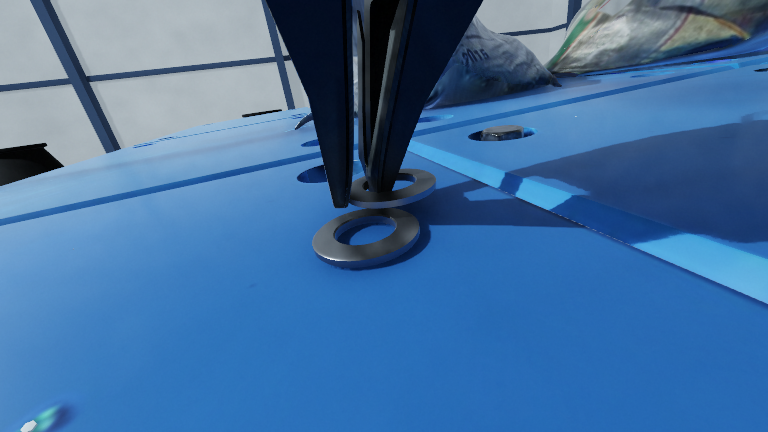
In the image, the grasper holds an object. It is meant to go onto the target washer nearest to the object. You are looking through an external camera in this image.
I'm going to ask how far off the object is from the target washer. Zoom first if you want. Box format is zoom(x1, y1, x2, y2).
zoom(240, 110, 490, 360)
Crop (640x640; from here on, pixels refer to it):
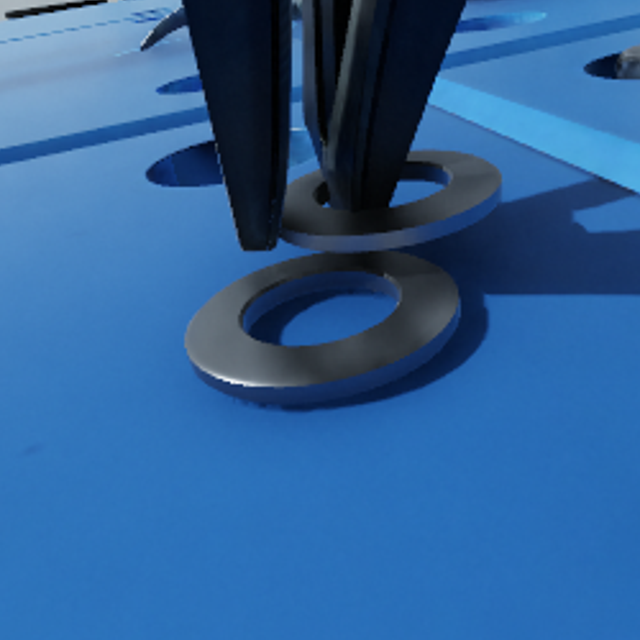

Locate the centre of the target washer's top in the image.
(320, 302)

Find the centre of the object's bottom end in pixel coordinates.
(385, 204)

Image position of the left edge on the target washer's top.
(183, 326)

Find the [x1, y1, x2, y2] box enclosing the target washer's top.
[182, 246, 458, 381]

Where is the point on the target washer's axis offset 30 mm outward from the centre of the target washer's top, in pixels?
(263, 16)

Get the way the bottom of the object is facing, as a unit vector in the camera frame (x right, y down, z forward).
[0.15, 0.90, 0.41]

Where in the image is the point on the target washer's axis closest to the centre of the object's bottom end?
(314, 272)

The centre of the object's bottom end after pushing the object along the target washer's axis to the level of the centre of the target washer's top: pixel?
(389, 230)

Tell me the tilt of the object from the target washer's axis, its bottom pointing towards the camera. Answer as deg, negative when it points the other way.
0

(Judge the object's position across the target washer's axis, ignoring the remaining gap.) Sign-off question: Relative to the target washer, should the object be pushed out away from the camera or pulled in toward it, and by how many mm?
In toward the camera, 17.6 mm

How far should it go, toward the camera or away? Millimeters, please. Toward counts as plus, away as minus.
+17.6 mm
